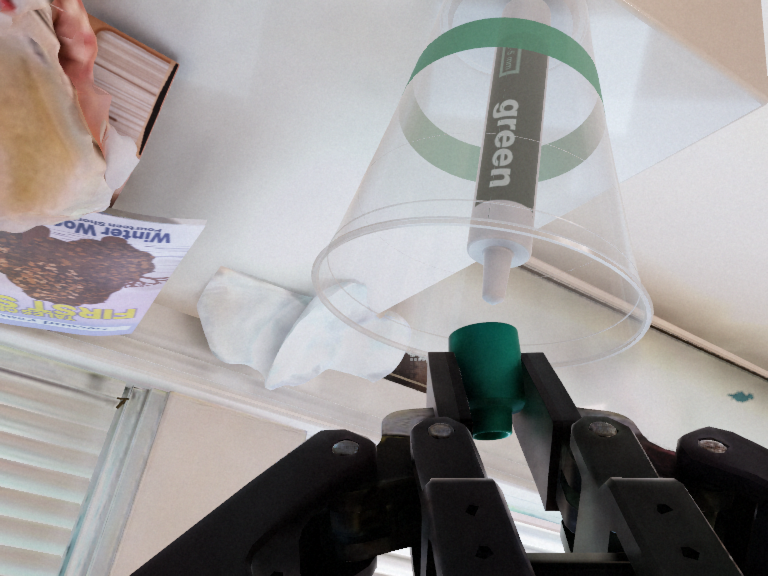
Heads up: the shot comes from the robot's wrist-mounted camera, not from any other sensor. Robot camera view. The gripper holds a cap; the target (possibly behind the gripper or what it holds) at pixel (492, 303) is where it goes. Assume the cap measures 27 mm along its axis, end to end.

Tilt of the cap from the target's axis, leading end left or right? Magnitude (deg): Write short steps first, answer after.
Leading end at (482, 333)
20 mm back along its center line: (488, 407)
If it were straight, that would be at (473, 406)
The difference has a component of 15.2 px right
At about 4.04 px/mm, that's 15.2 / 4.04 = 3.8 mm
Its back end leans asin(3.8 / 20) = 11° that way, so its leading end points left
Answer: Left, 11°

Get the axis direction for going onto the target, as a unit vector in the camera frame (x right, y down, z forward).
[0.18, -0.89, 0.42]

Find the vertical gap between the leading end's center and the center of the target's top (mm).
9.0 mm

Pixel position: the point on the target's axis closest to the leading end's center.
(488, 334)

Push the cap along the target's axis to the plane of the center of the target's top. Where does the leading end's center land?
(486, 303)
